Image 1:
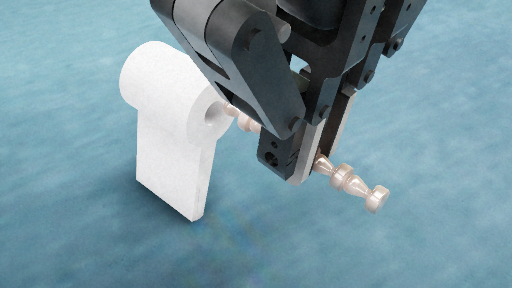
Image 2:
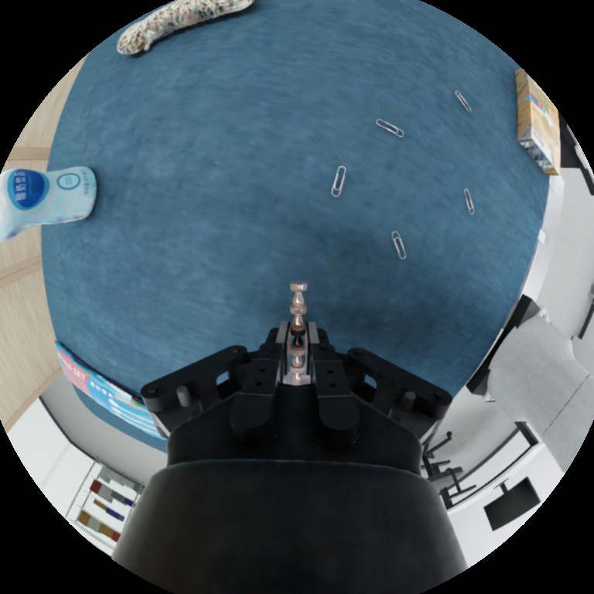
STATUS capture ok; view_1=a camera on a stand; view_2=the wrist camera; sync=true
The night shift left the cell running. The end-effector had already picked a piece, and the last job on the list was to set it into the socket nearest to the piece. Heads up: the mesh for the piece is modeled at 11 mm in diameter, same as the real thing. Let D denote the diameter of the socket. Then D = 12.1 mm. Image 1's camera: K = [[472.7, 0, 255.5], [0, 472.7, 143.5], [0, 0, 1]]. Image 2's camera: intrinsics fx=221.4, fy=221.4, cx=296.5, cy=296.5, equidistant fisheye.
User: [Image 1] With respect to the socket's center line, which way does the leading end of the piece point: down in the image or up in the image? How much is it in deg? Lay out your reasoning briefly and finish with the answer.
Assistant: Leading end at x=226, y=104
50 mm back along its center line: x=317, y=162
If it were straight, that would be at x=318, y=156
The difference has a component of 5.1 px down in the image
At about 2.51 px/mm, that's 5.1 / 2.51 = 2.0 mm
Its tail end leans asin(2.0 / 50) = 2° that way, so its leading end points up in the image
Final answer: 2° up

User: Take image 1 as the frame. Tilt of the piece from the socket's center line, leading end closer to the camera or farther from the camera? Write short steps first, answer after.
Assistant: Leading end at x=226, y=104
50 mm back along its center line: x=317, y=162
If it were straight, that would be at x=318, y=156
The difference has a component of 1.9 px farther from the camera
At about 0.88 px/mm, that's 1.9 / 0.88 = 2.2 mm
Its tail end leans asin(2.2 / 50) = 3° that way, so its leading end points closer to the camera
Final answer: closer

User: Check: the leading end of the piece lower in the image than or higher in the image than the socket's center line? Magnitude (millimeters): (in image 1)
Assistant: 6.0 mm higher

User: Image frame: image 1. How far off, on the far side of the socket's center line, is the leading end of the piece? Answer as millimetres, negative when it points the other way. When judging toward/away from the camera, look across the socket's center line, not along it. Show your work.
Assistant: Image 1: leading end at x=226, y=104, socket at x=214, y=113
Image 2: leading end at x=297, y=380, socket at x=305, y=380
Let g be the gap along the axis, d the offset away from image 1's camera, and s the offset downward in image 1
s ≈ -6.0 mm
In image 1 it looks 2.7 mm out along the axis: 0.83 g + 0.56 d + 0.01 s = 2.7
In image 2 it looks -6.5 mm across the axis (right is positive): -0.71 d + 0.71 s = -6.5
Solving: g = 1.2 mm, d = 3.2 mm
Final answer: +3.2
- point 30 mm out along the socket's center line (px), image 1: x=266, y=144
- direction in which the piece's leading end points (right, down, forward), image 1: [-0.76, -0.50, 0.43]
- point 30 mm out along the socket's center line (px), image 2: x=306, y=350
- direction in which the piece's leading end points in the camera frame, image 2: [-0.01, 0.95, 0.31]
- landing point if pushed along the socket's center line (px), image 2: x=297, y=381
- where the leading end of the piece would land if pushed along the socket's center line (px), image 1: x=224, y=103

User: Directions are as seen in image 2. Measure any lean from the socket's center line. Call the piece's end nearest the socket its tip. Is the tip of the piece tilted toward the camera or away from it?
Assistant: toward
